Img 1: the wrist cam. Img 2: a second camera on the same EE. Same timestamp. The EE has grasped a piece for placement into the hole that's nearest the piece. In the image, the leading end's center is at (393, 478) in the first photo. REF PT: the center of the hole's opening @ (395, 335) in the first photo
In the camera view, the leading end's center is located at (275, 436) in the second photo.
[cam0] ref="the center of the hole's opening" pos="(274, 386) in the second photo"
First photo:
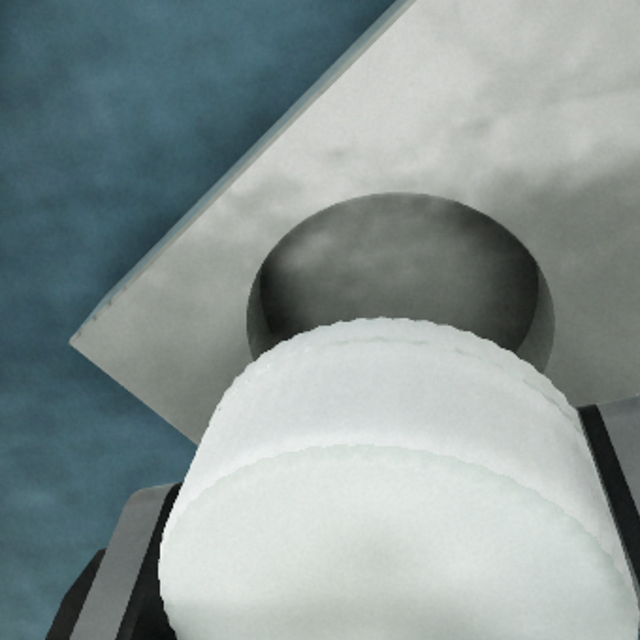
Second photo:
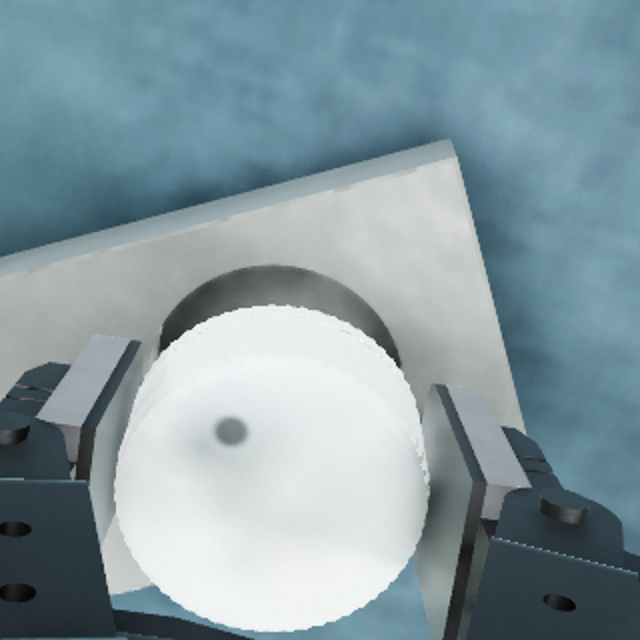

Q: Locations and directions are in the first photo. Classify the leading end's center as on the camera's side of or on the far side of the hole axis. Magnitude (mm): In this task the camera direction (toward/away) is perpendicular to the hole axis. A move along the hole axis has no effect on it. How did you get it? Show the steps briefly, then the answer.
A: The first photo: leading end at (393, 478), hole at (395, 335)
The second photo: leading end at (275, 436), hole at (274, 386)
Let g be the gap along the axis, d the offset away from the first photo's camera, and s the offset to the right in the first photo
s ≈ -0.4 mm
In the first photo it looks 15.3 mm out along the axis: 0.54 g + 0.84 d = 15.3
In the second photo it looks 6.9 mm out along the axis: 0.41 g - 0.87 d - 0.25 s = 6.9
Solving: g = 23.4 mm, d = 3.2 mm
Final answer: far side, 3.2 mm
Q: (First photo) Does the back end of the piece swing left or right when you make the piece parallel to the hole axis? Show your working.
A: Leading end at (393, 478)
10 mm back along its center line: (388, 555)
If it were straight, that would be at (393, 556)
The difference has a component of 5.6 px left
At about 10.71 px/mm, that's 5.6 / 10.71 = 0.5 mm
Its back end leans asin(0.5 / 10) = 3° that way, so its leading end points right
Final answer: right
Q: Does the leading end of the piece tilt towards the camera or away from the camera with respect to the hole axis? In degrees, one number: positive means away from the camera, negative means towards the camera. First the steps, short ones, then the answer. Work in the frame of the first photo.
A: If it were straight, the piece would be seen about 45° from end-on
It's seen about 44° from end-on
Its back end leans 45 - 44 = 1° towards the camera, so its leading end points away from the camera
Final answer: +1
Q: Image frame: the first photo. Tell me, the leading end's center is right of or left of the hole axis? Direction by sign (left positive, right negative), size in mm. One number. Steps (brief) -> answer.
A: Leading end at (393, 478), hole at (395, 335)
Gap along the axis ≈ 23.3 mm
Pushed straight in, it lands at (392, 355)
Its miss has a component of 3.2 px left
Scale that way ≈ 7.28 px/mm
Offset = 3.2 / 7.28 = 0.4 mm
Final answer: +0.4
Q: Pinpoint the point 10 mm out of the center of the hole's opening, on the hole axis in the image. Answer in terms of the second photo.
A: (270, 413)
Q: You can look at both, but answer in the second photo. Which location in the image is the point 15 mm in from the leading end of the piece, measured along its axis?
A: (272, 492)
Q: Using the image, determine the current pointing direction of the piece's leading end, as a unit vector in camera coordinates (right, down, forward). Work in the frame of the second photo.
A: [-0.01, -0.32, 0.95]
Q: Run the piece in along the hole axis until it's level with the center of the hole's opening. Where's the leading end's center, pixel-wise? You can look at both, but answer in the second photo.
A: (286, 371)
